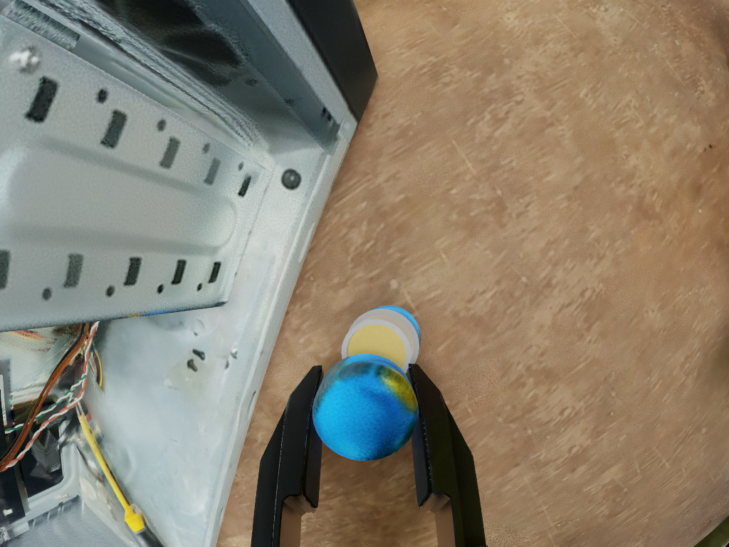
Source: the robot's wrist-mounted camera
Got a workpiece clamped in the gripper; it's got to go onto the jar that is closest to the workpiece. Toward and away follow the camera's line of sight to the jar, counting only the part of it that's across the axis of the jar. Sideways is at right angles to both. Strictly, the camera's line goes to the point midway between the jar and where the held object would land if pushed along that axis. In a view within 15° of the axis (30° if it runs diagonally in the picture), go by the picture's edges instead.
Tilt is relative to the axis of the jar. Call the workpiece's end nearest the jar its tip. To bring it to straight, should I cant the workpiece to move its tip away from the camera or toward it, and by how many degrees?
Tip toward the camera, 7°

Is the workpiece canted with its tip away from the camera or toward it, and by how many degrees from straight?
Tip away from the camera, 7°

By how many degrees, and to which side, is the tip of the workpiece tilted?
9° to the left

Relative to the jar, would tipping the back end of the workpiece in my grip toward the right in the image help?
No

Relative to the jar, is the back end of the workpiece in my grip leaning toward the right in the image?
Yes

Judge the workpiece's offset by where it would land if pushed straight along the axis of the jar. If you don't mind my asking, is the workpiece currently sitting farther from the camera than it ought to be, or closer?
farther

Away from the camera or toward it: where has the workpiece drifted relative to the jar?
Away from it

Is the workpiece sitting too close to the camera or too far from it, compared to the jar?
Too far
